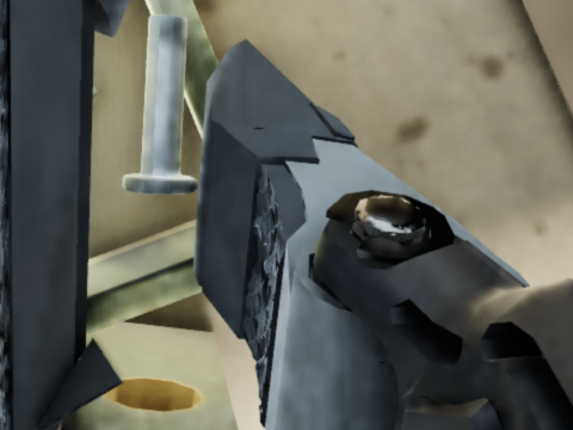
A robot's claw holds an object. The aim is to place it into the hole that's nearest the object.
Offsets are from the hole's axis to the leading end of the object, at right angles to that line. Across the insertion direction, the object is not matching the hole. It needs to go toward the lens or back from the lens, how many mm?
Back from the lens, 0.7 mm.
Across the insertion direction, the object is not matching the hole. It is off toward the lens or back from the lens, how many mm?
Toward the lens, 0.7 mm.
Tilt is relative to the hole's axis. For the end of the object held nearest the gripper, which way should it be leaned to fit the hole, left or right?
right
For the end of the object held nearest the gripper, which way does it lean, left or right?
left
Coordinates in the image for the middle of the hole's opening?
(152,394)
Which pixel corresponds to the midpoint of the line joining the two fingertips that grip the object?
(162,101)
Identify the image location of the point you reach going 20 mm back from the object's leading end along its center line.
(167,34)
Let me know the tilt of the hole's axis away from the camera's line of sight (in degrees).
72.4°
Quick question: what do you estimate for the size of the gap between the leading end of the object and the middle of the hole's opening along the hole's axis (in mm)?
25.4 mm
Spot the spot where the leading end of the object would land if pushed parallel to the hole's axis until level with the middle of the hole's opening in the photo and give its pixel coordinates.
(136,393)
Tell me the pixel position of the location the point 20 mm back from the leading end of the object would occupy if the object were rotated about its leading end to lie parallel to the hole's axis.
(177,35)
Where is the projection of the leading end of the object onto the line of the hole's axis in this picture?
(175,192)
